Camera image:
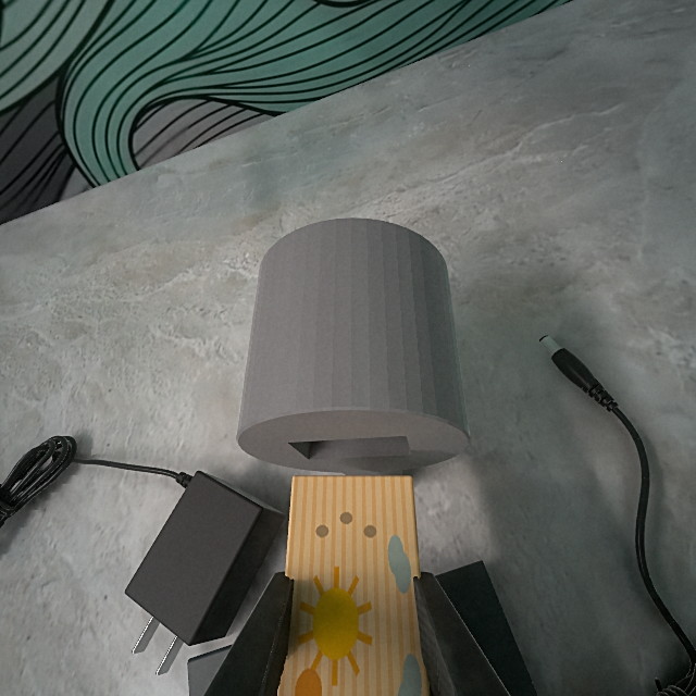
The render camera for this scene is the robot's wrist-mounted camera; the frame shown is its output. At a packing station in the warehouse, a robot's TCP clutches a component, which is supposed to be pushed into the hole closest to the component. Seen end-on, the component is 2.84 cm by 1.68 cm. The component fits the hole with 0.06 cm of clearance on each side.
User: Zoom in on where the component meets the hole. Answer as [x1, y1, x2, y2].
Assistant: [120, 326, 490, 696]
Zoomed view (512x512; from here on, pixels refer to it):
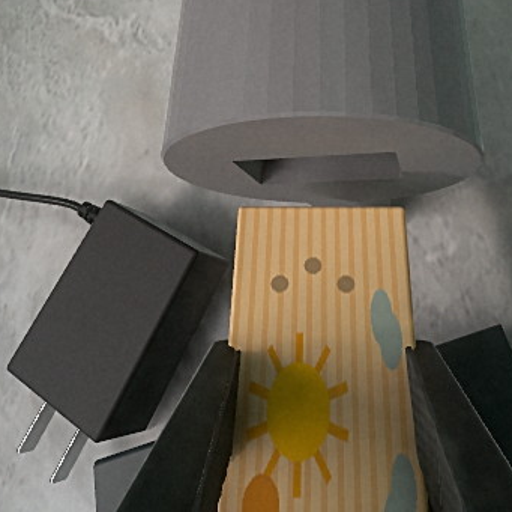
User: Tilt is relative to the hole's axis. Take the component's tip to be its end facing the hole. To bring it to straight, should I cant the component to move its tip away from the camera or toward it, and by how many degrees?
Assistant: Tip toward the camera, 4°
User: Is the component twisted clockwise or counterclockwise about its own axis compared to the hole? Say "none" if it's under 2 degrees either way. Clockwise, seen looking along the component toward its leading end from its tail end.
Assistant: clockwise
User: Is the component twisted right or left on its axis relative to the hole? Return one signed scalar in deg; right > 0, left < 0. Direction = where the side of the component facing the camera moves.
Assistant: 12
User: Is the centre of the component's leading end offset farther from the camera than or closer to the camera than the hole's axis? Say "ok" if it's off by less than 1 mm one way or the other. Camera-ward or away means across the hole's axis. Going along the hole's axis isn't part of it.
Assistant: ok
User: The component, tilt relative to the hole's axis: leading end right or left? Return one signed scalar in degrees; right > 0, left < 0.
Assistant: 0
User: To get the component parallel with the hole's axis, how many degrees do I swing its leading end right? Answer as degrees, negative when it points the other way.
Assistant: 0
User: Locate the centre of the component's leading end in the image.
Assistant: (321, 218)
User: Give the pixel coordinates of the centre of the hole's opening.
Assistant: (321, 169)
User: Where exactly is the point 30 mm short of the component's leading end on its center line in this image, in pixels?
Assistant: (321, 417)
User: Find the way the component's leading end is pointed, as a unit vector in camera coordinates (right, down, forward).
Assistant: [0.01, -0.84, 0.54]
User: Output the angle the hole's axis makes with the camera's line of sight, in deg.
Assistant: 75 degrees
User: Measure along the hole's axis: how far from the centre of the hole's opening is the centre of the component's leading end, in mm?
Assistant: 9.0 mm
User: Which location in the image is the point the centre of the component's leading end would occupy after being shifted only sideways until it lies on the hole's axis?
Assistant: (321, 219)
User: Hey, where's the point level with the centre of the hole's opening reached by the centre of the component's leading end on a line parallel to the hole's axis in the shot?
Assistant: (321, 169)
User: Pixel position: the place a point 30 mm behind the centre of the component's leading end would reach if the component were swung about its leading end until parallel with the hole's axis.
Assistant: (321, 416)
